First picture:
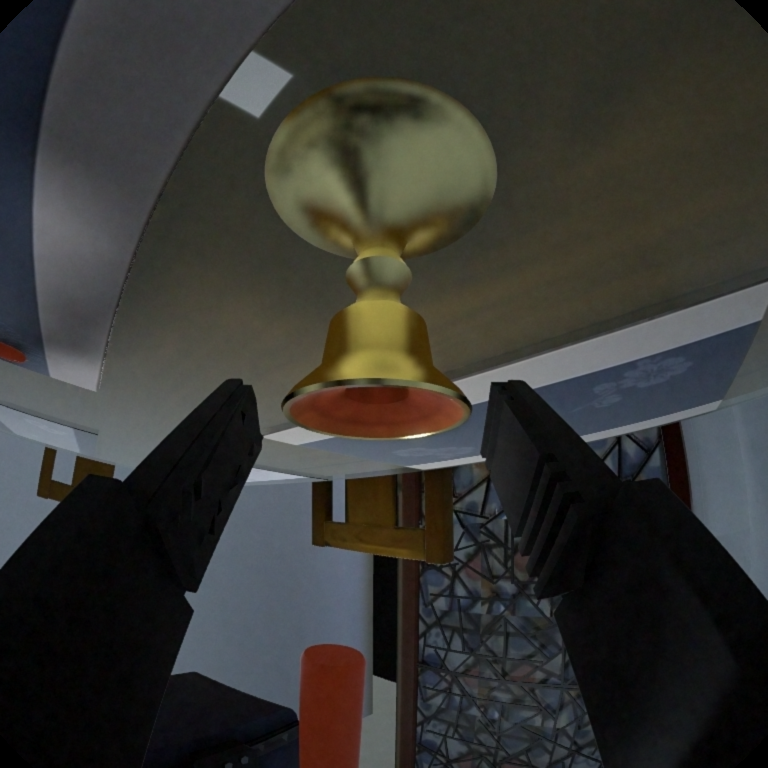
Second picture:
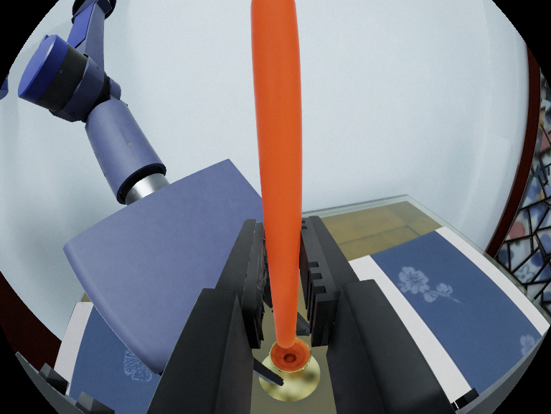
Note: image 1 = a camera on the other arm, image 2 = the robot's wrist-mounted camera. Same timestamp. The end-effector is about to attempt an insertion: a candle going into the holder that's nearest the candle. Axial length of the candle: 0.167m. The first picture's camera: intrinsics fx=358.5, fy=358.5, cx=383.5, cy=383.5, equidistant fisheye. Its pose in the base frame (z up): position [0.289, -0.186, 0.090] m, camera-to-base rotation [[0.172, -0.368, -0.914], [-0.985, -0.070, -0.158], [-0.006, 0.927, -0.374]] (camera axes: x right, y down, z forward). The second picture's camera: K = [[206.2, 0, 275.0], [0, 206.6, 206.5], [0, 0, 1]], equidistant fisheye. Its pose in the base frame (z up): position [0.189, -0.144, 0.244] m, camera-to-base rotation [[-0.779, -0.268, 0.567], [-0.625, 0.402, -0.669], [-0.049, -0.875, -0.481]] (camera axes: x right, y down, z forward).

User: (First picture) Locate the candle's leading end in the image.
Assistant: (333, 654)

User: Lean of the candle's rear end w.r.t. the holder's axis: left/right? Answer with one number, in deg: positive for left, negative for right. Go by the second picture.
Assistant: -0.2

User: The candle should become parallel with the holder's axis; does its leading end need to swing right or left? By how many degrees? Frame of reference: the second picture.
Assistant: right, 0.2 degrees

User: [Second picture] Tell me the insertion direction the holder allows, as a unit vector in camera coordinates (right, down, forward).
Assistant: [0.05, 0.88, 0.48]

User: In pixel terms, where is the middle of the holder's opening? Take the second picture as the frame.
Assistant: (290, 354)

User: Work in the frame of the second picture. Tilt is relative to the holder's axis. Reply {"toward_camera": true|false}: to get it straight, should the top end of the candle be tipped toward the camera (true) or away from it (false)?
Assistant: {"toward_camera": false}

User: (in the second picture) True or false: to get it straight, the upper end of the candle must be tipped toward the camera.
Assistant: False

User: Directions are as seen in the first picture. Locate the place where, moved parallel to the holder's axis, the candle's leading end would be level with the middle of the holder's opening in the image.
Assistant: (338, 419)

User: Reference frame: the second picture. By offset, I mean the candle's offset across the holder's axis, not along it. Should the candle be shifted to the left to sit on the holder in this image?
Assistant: No

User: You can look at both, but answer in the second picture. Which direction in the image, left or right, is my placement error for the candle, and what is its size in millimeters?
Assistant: Left, 2.9 mm

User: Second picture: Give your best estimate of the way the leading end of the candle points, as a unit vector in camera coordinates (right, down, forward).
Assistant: [0.05, 0.84, 0.54]

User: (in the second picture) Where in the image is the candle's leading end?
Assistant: (285, 340)

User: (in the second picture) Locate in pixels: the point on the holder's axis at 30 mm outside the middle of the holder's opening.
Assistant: (290, 340)

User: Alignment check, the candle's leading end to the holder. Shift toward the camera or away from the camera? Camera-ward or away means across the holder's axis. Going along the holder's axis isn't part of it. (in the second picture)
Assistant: away

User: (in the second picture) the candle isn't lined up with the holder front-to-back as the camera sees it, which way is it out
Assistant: forward, toward the camera

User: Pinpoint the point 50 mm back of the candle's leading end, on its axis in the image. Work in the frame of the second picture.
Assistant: (285, 302)

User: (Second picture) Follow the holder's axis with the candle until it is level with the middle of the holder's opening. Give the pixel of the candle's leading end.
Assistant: (286, 361)

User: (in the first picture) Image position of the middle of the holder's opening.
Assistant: (376, 419)

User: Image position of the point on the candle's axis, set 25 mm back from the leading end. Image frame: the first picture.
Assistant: (329, 755)

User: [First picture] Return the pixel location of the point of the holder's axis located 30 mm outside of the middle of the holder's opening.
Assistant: (374, 584)

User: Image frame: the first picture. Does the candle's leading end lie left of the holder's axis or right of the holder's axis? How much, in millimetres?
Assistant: left, 7.1 mm

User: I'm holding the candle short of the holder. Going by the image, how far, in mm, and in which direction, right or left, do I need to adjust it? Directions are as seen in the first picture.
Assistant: 7.1 mm, right
